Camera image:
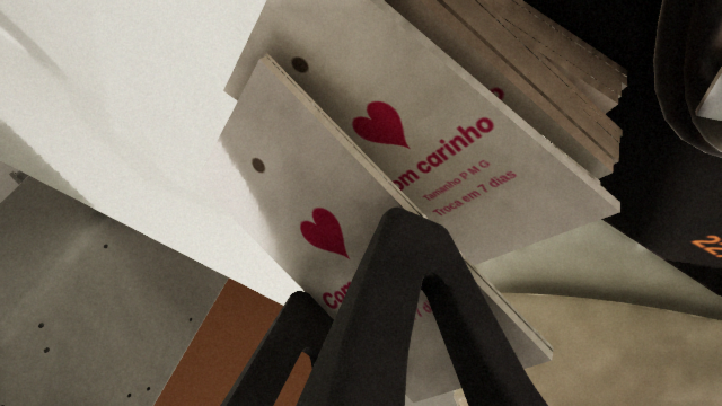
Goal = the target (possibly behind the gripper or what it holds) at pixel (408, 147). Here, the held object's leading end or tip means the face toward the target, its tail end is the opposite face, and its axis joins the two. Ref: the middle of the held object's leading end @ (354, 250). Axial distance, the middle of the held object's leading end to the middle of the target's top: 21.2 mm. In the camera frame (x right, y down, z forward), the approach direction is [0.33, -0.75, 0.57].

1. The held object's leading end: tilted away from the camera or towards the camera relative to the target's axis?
Away

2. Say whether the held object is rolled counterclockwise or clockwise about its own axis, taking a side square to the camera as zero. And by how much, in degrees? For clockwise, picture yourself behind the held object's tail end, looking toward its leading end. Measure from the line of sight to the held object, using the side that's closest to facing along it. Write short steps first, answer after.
Across its leading end, its midline runs from (230, 123) to (476, 375)
Square to the camera, that would run from (225, 135) to (489, 370)
So it's rolled about 6° clockwise
So: Clockwise, 6°

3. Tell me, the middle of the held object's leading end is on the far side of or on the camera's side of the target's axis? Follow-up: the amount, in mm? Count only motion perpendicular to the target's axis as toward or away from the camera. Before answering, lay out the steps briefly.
Leading end at (354, 250), target at (408, 147)
Gap along the axis ≈ 21.2 mm
Pushed straight on, it lands at (380, 188)
Its miss has a component of 47.9 px away from the camera
Scale that way ≈ 2.49 px/mm
Offset = 47.9 / 2.49 = 19.2 mm
So: Far side, 19.2 mm

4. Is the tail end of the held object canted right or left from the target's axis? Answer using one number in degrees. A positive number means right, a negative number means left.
-14

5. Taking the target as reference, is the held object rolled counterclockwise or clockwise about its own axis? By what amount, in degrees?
Counterclockwise, 3°

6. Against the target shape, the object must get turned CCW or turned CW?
CW

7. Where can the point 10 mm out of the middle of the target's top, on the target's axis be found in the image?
(396, 177)

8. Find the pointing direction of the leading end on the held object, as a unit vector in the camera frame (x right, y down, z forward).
[0.49, -0.49, 0.72]

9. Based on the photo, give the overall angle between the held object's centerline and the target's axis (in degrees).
20°
